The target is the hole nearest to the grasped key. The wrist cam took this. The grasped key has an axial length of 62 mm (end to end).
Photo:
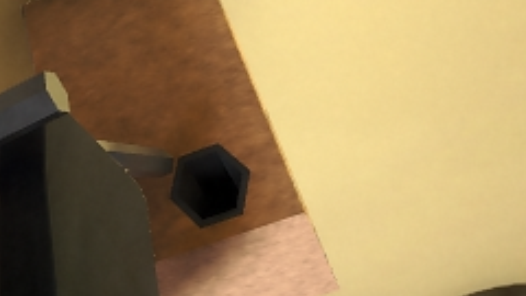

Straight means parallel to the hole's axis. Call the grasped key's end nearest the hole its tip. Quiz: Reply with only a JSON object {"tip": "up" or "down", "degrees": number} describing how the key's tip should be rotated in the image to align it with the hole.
{"tip": "down", "degrees": 22.1}

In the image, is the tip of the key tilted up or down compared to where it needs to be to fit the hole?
up

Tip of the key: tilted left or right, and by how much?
Right by 5.8°

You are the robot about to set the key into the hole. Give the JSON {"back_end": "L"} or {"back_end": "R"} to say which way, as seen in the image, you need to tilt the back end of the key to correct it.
{"back_end": "R"}

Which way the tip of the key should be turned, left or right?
It should be turned to the left.

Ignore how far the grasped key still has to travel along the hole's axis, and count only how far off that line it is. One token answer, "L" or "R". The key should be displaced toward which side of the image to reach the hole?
R

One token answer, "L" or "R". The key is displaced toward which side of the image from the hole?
L

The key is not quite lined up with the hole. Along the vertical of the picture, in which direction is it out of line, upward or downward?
Upward
